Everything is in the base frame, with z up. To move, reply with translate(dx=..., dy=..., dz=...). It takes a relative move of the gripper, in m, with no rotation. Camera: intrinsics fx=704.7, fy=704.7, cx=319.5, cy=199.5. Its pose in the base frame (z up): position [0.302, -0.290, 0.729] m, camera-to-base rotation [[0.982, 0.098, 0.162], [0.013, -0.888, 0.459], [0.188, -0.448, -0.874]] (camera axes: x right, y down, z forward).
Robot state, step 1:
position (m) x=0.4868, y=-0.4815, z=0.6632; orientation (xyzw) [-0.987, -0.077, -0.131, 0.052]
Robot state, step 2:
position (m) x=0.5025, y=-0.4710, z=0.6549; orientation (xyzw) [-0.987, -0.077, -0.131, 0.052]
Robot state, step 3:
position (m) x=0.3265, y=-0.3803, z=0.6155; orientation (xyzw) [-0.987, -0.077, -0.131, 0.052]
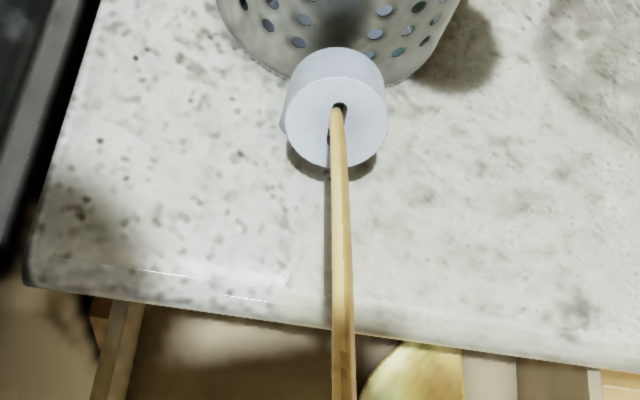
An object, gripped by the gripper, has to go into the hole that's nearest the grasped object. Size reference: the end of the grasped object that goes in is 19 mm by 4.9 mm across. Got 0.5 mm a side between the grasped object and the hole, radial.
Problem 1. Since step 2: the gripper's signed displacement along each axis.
x=-0.1760, y=0.0907, z=-0.0394
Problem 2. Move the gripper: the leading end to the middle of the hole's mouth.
translate(dx=0.0003, dy=0.0014, dz=-0.0036)
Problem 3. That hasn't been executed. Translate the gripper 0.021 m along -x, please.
translate(dx=-0.0210, dy=0.0000, dz=0.0000)
